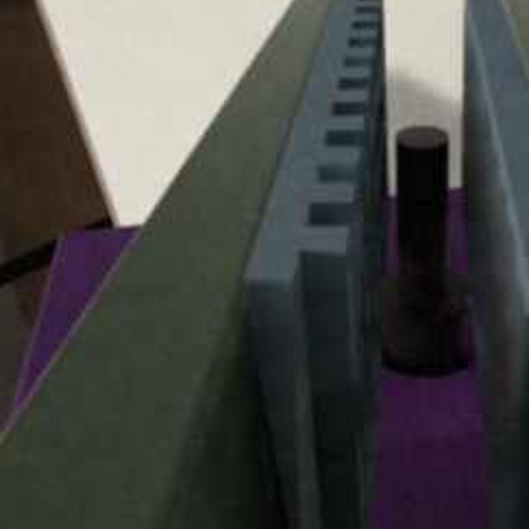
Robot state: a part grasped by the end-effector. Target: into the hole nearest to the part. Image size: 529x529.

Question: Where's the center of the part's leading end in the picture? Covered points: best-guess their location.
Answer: (423, 339)
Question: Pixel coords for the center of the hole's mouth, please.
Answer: (424, 332)
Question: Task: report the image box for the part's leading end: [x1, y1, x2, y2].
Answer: [383, 314, 463, 366]
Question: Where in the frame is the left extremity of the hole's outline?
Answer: (362, 331)
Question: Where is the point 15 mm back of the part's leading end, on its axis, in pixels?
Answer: (422, 212)
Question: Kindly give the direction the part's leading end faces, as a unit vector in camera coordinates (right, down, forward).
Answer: [0.03, 0.92, 0.39]
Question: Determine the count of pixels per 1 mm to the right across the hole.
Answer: 9.6
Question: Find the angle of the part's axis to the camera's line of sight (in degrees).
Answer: 52
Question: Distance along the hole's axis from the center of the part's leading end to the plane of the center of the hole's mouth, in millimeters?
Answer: 0.5 mm
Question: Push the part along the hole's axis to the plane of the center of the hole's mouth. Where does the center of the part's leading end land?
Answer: (423, 343)
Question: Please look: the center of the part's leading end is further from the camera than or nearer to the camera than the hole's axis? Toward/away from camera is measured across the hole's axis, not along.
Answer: Nearer
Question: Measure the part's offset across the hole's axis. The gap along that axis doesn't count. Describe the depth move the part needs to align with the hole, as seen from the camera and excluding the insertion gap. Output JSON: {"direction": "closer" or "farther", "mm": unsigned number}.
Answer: {"direction": "farther", "mm": 1.6}
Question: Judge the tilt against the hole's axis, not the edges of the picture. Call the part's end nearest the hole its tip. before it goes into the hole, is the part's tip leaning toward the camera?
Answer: yes
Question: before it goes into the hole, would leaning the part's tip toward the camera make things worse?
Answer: yes
